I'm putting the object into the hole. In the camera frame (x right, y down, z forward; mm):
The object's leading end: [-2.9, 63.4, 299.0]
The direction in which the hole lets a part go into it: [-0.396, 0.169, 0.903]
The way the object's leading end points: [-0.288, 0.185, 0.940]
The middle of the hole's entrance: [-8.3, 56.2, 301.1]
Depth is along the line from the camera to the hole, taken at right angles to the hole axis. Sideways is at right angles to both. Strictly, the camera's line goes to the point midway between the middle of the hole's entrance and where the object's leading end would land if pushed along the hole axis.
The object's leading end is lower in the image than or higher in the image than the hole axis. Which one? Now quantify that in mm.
Lower, 7 mm
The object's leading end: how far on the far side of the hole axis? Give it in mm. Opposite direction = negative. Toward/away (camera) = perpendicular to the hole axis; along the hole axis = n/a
5
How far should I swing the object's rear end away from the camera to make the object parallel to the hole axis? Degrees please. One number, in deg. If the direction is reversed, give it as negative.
7
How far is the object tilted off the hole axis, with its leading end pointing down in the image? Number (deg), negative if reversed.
0
